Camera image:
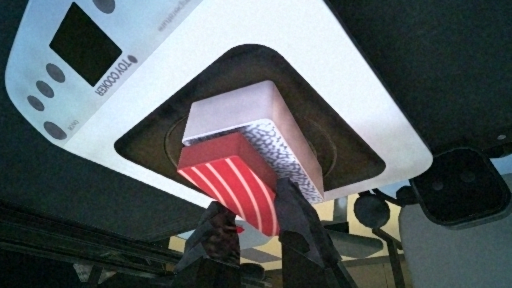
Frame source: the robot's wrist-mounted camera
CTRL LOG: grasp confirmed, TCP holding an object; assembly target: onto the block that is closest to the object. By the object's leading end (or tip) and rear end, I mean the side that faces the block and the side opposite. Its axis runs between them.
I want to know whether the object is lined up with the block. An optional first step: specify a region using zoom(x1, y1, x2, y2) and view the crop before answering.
zoom(100, 18, 370, 288)
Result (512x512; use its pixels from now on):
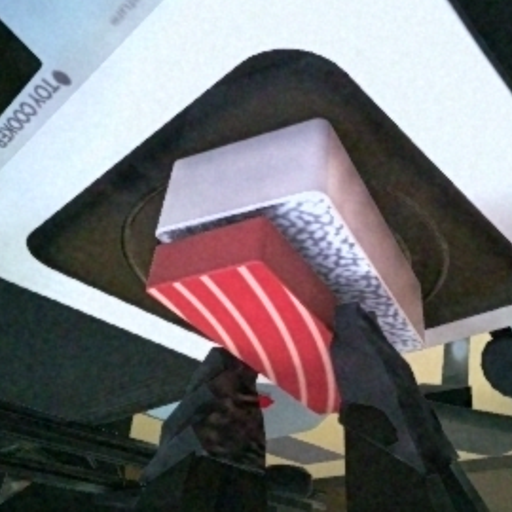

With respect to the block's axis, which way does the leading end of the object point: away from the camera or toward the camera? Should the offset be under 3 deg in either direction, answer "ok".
ok

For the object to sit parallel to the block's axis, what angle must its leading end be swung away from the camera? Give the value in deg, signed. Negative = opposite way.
-0.7

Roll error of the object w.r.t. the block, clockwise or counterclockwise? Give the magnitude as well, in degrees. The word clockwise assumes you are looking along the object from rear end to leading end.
counterclockwise, 1.3 deg

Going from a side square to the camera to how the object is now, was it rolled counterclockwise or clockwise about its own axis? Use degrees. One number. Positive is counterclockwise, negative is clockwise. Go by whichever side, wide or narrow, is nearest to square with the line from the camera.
28.5

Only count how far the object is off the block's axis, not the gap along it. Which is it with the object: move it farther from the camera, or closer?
Move it closer to the camera, 2 mm.

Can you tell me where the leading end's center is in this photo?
(298, 317)

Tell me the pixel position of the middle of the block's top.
(309, 301)

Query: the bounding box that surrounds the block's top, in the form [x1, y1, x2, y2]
[147, 187, 429, 367]

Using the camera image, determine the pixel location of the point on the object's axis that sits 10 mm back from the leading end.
(296, 357)

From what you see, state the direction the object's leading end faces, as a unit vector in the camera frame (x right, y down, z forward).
[0.05, -0.81, 0.59]

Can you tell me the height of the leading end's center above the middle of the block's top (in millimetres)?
3 mm

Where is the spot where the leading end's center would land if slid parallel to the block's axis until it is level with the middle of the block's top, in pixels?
(299, 305)

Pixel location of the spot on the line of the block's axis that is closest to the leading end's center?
(309, 313)

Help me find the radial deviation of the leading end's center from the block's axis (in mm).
3 mm
